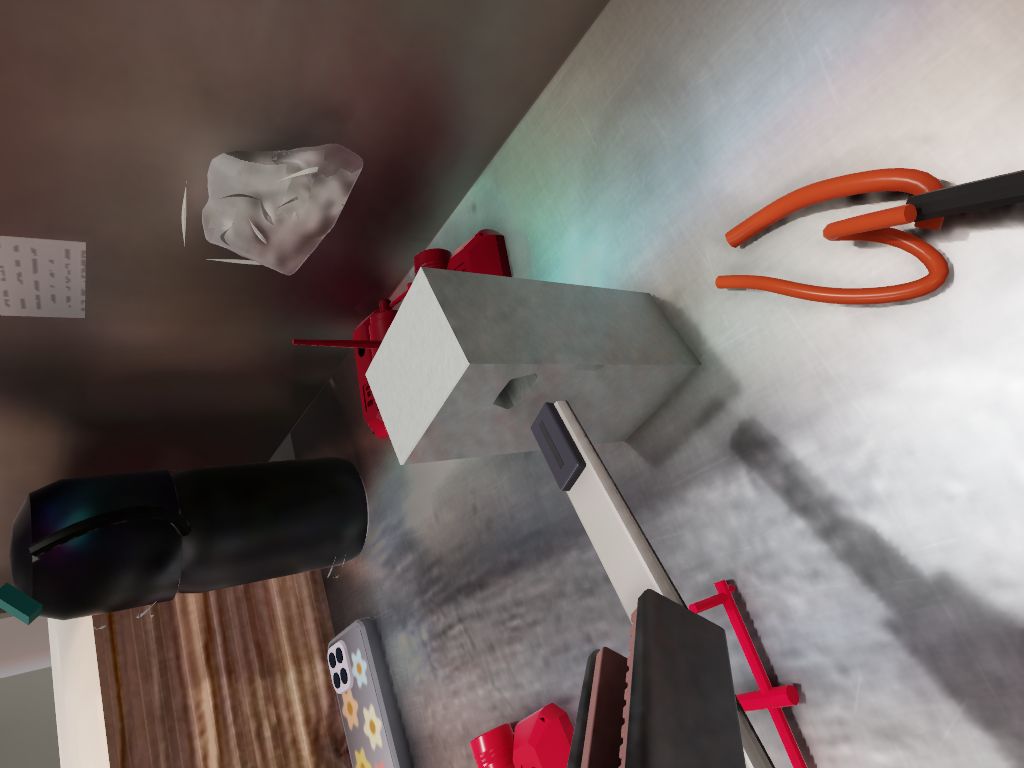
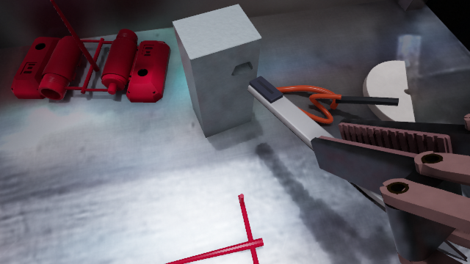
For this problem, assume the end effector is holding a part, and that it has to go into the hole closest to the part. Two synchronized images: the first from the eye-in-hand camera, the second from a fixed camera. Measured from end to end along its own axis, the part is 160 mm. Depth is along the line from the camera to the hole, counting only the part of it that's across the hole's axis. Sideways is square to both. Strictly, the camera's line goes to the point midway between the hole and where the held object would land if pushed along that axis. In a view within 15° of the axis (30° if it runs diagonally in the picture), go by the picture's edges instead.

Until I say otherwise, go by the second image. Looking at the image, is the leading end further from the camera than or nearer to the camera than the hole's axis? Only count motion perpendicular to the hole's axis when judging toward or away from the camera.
further

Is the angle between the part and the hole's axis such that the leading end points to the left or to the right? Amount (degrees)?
14° left

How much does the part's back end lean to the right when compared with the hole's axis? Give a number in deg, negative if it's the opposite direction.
14

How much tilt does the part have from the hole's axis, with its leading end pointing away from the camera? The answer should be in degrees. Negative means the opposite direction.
7

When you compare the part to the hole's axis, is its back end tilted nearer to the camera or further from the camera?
nearer
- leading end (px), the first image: (547, 416)
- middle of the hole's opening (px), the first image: (513, 392)
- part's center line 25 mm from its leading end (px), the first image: (576, 472)
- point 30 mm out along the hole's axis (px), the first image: (552, 465)
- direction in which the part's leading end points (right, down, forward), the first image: [-0.31, -0.64, 0.70]
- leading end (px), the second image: (254, 82)
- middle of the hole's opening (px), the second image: (242, 68)
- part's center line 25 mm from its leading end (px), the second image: (274, 99)
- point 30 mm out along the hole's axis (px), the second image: (258, 96)
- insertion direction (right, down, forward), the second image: [-0.40, -0.80, 0.44]
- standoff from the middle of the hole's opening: 14.1 mm
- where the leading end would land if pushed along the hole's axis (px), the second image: (247, 70)
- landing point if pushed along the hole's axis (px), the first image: (529, 383)

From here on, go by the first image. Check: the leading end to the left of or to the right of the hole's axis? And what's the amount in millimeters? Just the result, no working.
6.0 mm right

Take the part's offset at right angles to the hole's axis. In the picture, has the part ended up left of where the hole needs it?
No
